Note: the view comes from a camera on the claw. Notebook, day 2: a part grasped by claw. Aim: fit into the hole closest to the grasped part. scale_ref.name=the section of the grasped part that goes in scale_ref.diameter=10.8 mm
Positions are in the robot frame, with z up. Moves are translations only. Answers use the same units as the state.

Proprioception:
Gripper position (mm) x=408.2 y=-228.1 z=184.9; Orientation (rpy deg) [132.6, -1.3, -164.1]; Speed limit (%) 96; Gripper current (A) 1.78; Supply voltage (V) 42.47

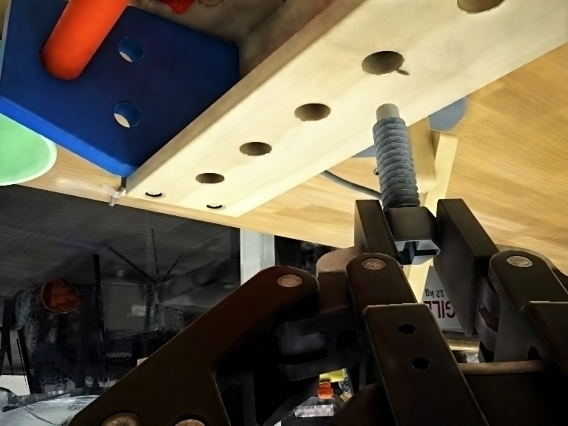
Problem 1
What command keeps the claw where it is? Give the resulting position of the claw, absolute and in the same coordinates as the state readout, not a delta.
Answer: x=408.2 y=-228.1 z=184.9
